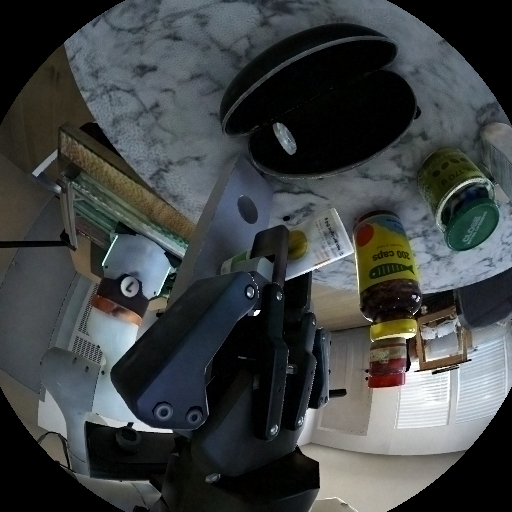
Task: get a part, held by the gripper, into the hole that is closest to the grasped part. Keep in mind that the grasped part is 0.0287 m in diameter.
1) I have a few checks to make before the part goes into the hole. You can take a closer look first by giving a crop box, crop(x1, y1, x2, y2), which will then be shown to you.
crop(170, 160, 390, 380)
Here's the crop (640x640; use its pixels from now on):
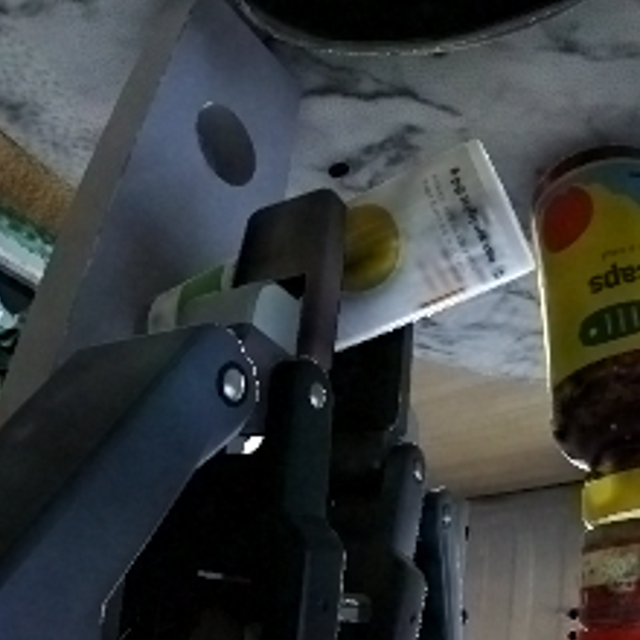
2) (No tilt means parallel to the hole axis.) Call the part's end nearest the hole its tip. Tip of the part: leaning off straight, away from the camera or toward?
Toward
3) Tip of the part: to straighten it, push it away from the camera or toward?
Away
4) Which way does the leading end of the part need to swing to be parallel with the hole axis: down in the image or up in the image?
up
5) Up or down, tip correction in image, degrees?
Up 9.4°
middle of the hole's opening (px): (176, 348)
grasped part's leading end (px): (188, 345)
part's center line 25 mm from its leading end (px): (270, 309)
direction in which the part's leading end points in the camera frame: [-0.80, 0.38, 0.46]
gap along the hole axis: 6 mm
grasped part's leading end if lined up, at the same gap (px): (192, 345)
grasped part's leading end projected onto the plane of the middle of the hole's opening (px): (171, 348)
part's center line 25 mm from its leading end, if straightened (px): (268, 328)
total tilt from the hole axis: 11.8°
